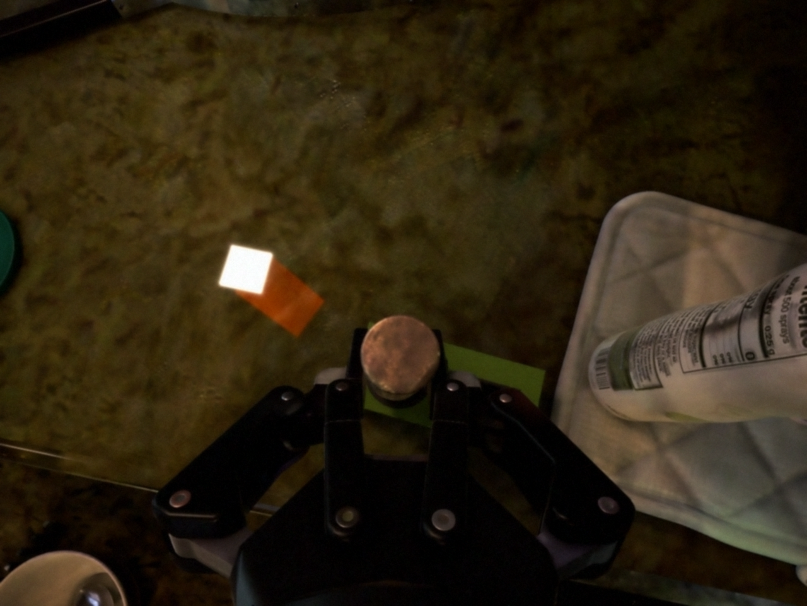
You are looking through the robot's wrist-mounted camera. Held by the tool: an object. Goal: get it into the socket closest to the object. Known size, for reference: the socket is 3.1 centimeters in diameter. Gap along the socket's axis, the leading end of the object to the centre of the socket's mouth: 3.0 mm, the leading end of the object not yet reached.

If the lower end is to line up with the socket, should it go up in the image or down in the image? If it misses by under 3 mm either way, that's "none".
none

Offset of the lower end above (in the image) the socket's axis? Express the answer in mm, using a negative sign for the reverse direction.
1

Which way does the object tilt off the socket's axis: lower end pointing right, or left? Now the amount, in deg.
Left, 1°

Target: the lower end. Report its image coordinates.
(396, 372)

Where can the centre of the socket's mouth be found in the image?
(399, 373)

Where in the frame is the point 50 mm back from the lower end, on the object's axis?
(398, 361)

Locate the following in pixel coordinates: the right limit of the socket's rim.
(428, 373)

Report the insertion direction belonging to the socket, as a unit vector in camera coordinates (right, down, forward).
[-0.02, 0.22, 0.98]

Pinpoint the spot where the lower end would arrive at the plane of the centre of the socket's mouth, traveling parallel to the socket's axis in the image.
(396, 372)

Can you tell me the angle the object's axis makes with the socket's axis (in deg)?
1°
